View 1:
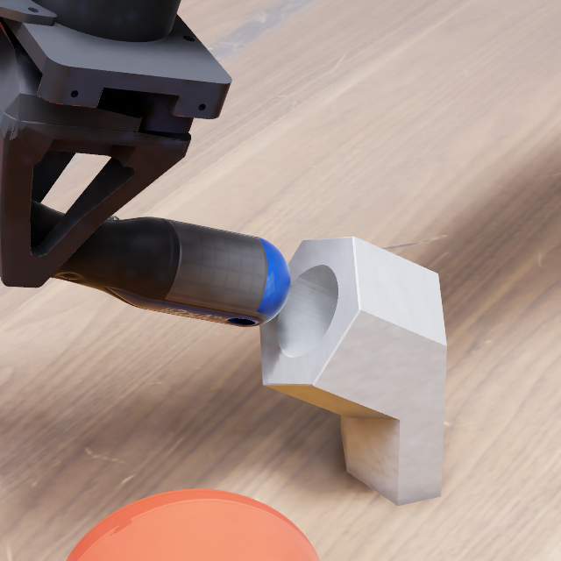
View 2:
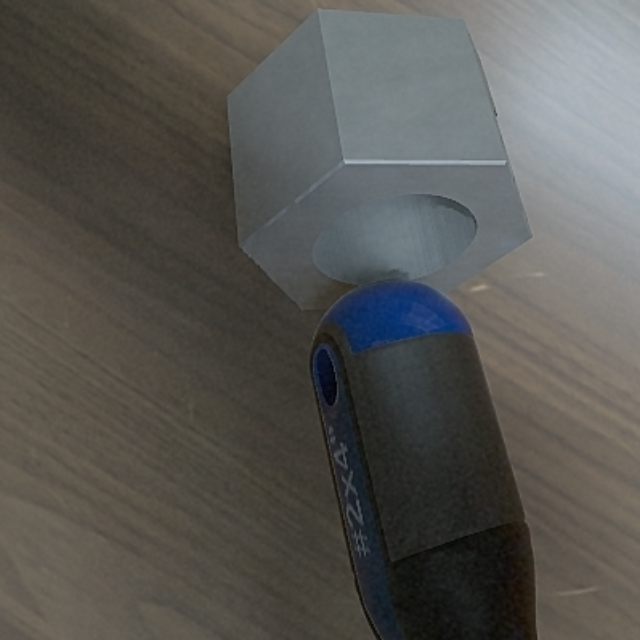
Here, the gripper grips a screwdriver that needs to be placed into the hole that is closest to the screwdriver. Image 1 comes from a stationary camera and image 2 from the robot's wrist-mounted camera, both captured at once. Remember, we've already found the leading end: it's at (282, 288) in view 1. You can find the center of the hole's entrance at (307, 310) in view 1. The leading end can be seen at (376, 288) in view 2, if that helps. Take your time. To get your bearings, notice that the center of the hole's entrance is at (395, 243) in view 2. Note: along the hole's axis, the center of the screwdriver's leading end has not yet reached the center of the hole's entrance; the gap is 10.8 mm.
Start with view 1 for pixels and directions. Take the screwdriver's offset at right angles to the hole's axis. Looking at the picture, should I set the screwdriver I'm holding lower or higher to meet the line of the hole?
lower
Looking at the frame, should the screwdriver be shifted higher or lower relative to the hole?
Lower
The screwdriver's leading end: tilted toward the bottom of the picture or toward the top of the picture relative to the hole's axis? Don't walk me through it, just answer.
up
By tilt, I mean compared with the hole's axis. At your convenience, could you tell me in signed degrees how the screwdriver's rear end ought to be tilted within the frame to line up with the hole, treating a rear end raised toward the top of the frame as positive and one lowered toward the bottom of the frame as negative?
+10°
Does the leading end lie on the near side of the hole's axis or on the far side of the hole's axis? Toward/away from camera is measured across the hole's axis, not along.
far side
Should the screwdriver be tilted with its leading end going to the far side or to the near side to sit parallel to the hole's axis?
far side
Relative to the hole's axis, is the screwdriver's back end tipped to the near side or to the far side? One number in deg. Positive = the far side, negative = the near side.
2
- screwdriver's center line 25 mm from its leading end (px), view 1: (223, 277)
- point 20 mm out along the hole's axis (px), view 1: (264, 293)
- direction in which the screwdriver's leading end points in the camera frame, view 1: [0.86, 0.17, 0.48]
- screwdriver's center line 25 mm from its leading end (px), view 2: (405, 404)
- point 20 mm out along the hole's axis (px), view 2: (412, 324)
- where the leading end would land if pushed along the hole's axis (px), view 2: (368, 244)
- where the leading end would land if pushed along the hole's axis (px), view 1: (305, 297)
